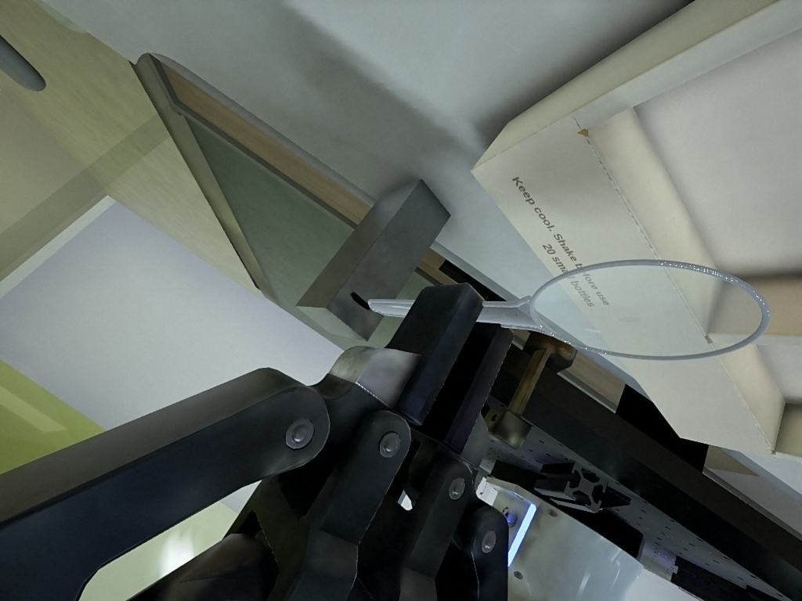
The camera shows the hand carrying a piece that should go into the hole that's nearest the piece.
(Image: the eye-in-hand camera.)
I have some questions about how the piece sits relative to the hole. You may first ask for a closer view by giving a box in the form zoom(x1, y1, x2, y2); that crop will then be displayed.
zoom(330, 260, 430, 360)
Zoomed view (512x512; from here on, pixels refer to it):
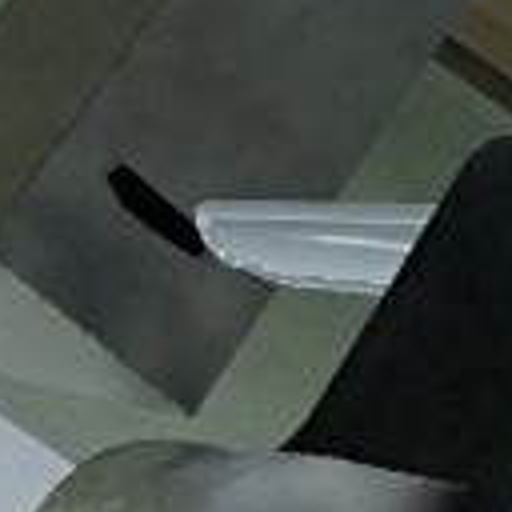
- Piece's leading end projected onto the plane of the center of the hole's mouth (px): (179, 243)

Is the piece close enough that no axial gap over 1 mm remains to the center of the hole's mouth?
No
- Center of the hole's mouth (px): (157, 213)

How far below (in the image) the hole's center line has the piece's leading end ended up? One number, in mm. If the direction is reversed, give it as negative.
2.5

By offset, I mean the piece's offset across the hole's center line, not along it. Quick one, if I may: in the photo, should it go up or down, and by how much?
Up, 2.5 mm
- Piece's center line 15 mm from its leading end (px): (314, 249)
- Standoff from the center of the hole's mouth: 7.1 mm

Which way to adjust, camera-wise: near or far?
Near.

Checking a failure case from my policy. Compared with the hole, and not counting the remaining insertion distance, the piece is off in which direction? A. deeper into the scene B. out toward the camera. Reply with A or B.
A
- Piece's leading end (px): (218, 245)
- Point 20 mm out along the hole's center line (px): (274, 215)

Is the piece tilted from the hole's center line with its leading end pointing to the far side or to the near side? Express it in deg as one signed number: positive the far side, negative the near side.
-1

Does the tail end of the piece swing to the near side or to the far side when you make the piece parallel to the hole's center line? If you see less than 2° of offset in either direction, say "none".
none
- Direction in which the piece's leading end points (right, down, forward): [-0.56, 0.00, 0.83]
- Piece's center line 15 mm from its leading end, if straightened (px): (312, 250)
